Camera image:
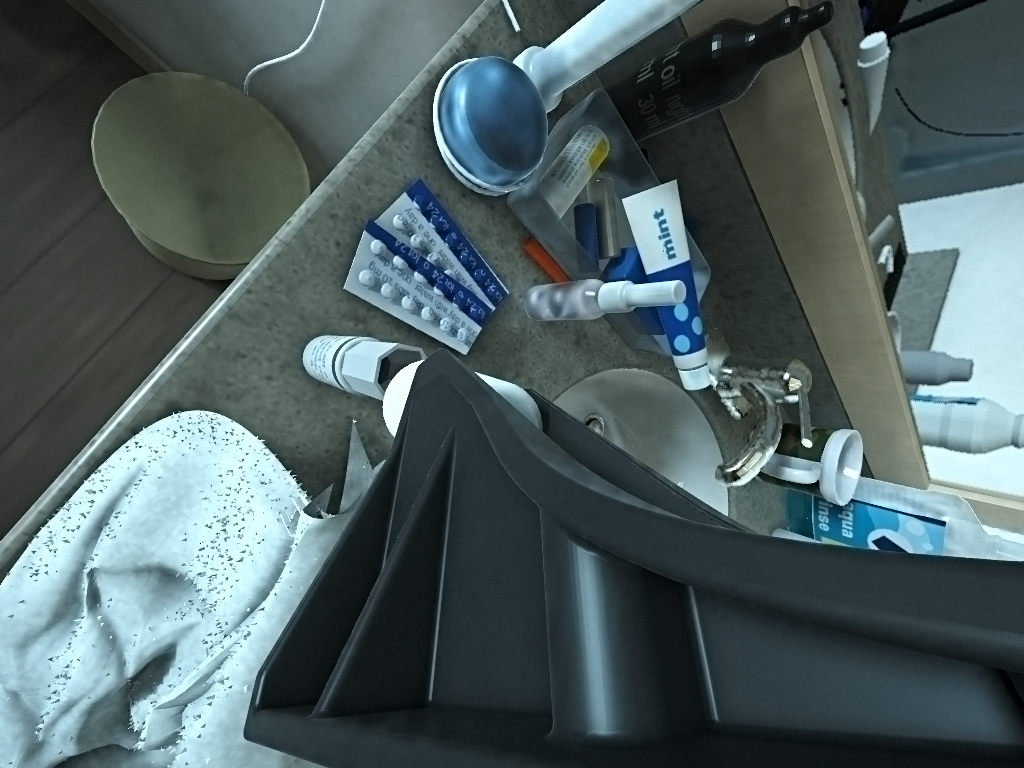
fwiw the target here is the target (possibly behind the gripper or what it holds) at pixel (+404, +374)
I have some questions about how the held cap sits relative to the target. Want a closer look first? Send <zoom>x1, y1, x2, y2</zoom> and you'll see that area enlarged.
<zoom>310, 260, 510, 460</zoom>
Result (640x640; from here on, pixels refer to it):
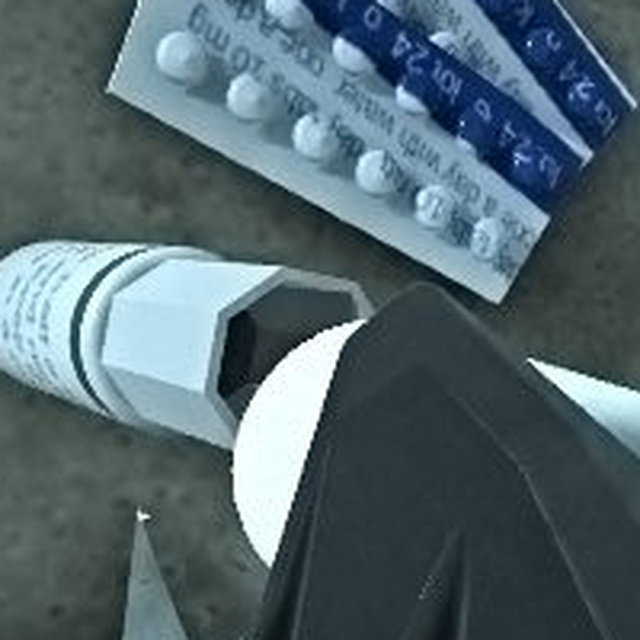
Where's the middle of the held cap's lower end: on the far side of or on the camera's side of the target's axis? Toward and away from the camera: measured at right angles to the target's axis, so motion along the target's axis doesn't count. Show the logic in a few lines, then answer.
Leading end at (368, 457), target at (303, 367)
Gap along the axis ≈ 26.3 mm
Pushed straight on, it lands at (274, 427)
Its miss has a component of 12.3 px towards the camera
Scale that way ≈ 7.92 px/mm
Offset = 12.3 / 7.92 = 1.6 mm
Answer: Camera's side
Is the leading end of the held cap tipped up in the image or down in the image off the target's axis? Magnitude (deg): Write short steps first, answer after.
Leading end at (368, 457)
10 mm back along its center line: (408, 478)
If it were straight, that would be at (411, 471)
The difference has a component of 8.4 px down in the image
At about 10.18 px/mm, that's 8.4 / 10.18 = 0.8 mm
Its rear end leans asin(0.8 / 10) = 5° that way, so its leading end points up in the image
Answer: Up, 5°
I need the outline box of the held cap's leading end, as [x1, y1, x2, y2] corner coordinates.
[228, 317, 493, 592]
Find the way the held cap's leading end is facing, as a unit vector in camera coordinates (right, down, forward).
[-0.56, -0.18, 0.81]
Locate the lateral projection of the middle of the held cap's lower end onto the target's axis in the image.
(401, 388)
